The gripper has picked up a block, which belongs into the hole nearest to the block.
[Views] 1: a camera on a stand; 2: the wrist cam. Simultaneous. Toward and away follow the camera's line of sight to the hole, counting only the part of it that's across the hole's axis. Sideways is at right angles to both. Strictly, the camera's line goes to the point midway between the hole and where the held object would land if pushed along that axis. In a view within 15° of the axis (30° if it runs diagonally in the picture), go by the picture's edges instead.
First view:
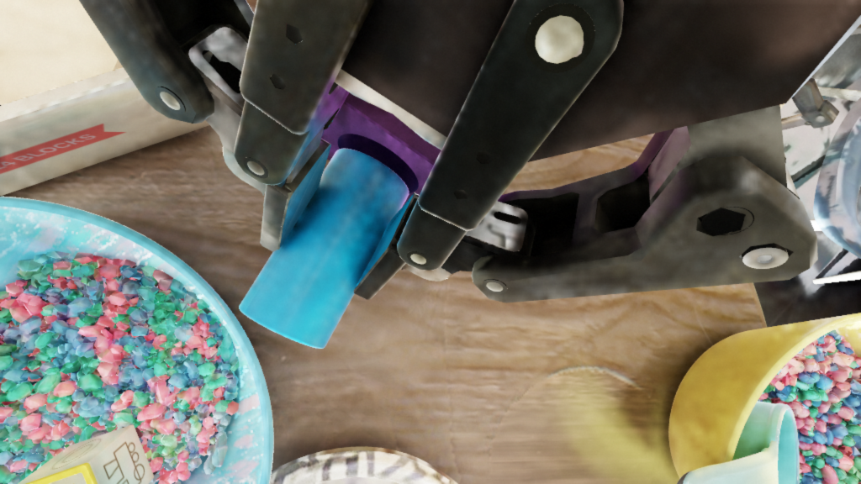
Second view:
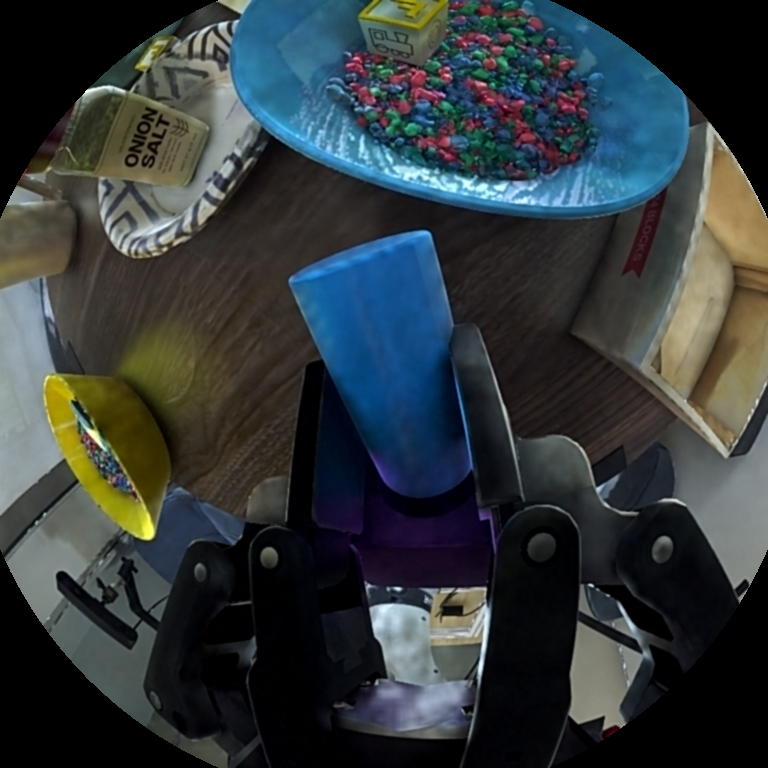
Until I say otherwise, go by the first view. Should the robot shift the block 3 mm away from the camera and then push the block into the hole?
Not yet. That move goes the wrong way. Tilt the block's back end 2.6° towards the camera, pivoting on its leading end. Move the block 3 mm towards the camera. Then push it straight in.
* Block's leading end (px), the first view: x=373, y=173
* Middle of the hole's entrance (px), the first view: x=378, y=165
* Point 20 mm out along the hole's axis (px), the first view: x=349, y=212
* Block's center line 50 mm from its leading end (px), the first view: x=298, y=300
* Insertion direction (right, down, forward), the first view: [0.45, -0.85, 0.29]
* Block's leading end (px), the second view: x=426, y=457
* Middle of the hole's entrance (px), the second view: x=428, y=469
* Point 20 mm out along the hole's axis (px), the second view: x=413, y=423
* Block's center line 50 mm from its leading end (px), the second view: x=372, y=295
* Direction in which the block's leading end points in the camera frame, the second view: [0.30, 0.80, 0.52]
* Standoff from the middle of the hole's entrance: 2 mm
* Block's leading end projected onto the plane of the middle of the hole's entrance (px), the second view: x=428, y=462
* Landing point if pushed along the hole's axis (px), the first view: x=376, y=168
